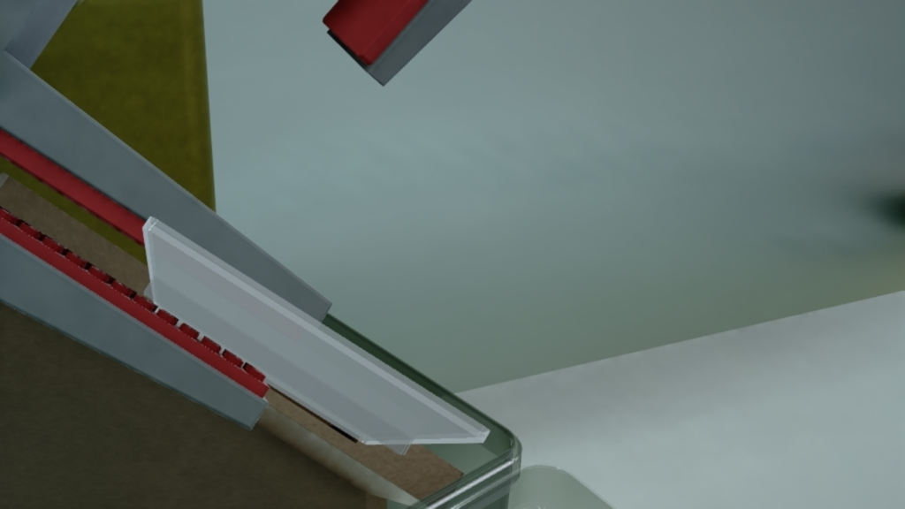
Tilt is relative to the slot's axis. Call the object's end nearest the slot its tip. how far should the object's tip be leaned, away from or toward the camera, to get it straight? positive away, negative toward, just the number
-13°
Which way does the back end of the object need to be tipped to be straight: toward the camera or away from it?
The back end needs to be tipped away from the camera.
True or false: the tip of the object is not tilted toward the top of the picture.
True
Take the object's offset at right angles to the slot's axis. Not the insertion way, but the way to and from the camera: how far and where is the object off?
2.3 mm too close to the camera
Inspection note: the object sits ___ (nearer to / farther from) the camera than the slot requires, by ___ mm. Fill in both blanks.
Nearer to, 2.3 mm
